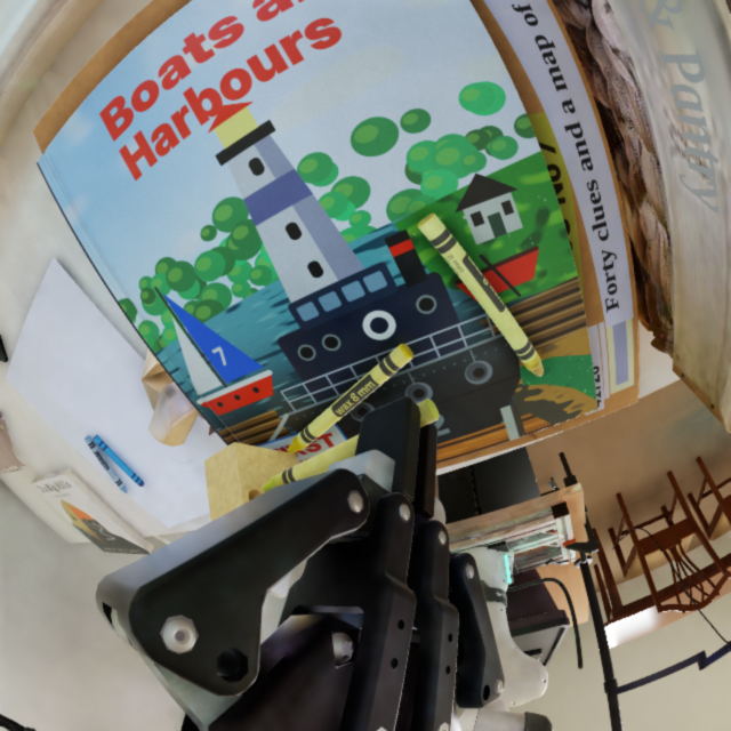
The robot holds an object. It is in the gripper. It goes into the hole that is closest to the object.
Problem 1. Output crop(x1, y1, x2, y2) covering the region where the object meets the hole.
crop(210, 430, 330, 550)
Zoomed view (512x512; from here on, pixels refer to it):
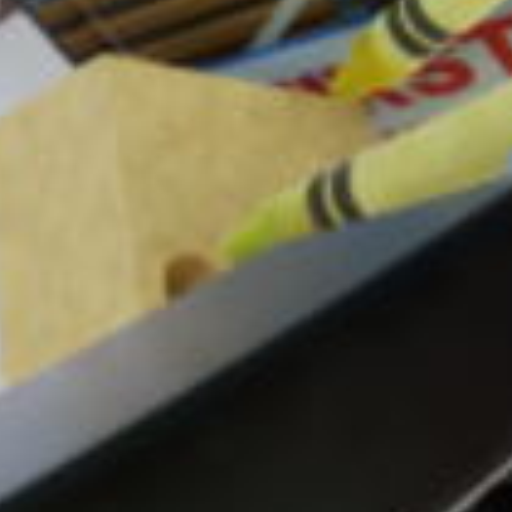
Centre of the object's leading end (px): [232, 253]
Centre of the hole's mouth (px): [194, 289]
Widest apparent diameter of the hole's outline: 77 px
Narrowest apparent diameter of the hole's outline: 56 px
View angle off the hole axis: 42 deg
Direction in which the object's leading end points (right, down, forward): [-0.78, 0.48, 0.41]
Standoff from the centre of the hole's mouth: 0.0069 m
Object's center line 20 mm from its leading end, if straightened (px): [353, 198]
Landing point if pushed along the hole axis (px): [194, 271]

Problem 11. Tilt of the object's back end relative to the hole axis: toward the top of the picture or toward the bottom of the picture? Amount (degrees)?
Down, 1 deg

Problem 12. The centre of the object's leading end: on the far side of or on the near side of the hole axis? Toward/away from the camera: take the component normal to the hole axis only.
Far side

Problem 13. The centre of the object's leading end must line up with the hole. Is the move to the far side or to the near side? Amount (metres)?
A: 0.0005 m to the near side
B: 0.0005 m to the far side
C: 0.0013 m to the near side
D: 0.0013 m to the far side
C
